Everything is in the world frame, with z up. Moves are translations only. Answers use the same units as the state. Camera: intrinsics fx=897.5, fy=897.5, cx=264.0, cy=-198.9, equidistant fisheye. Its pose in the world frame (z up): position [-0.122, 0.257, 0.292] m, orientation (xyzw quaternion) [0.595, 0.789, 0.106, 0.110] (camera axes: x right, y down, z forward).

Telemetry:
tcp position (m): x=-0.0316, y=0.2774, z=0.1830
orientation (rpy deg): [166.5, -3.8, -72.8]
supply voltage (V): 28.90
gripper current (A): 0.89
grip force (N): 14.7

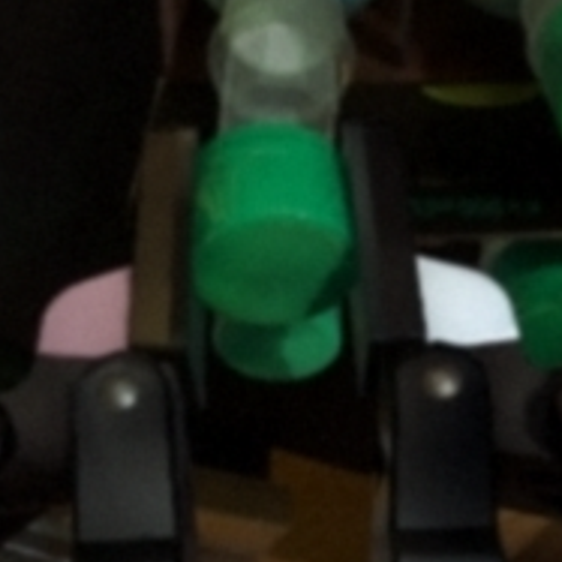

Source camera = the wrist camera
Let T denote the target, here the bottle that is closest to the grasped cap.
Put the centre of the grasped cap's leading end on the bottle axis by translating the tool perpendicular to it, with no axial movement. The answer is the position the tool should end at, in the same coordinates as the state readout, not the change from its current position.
x=-0.0348, y=0.2775, z=0.1830
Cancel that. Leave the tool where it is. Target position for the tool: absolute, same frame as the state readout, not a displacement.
x=-0.0316, y=0.2774, z=0.1830
